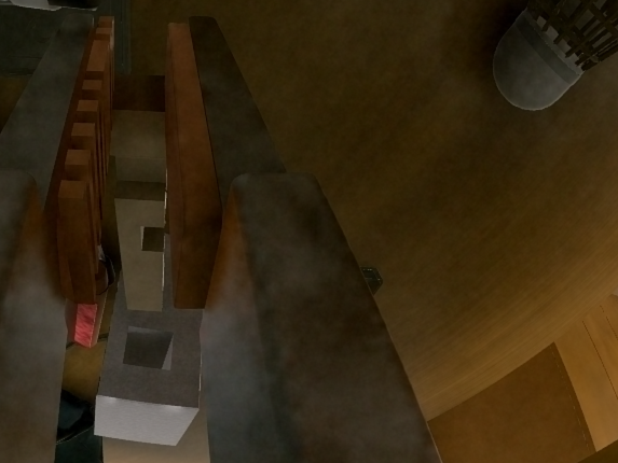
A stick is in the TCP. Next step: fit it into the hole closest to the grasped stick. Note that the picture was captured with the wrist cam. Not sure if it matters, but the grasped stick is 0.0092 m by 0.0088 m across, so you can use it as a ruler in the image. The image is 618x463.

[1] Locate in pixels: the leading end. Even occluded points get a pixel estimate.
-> [145, 296]
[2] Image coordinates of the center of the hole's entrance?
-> [148, 347]
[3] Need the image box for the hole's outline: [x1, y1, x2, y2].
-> [122, 325, 173, 370]
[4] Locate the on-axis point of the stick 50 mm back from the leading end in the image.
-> [141, 183]
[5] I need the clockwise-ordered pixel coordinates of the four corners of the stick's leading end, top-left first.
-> [130, 281], [163, 283], [161, 311], [127, 309]
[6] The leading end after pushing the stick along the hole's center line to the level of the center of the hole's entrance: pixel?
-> [138, 330]
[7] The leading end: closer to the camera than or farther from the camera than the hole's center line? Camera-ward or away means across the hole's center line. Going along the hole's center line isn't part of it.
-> Farther
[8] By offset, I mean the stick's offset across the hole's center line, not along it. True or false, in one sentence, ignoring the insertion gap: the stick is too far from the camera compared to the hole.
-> True, it is too far from the camera.
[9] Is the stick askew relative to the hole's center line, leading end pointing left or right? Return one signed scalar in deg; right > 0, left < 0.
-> 5
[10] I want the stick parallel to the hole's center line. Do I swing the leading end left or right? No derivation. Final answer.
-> Left
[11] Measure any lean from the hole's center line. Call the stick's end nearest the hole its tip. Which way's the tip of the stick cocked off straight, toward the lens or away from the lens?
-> Away
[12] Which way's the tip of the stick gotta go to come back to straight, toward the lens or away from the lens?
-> Toward
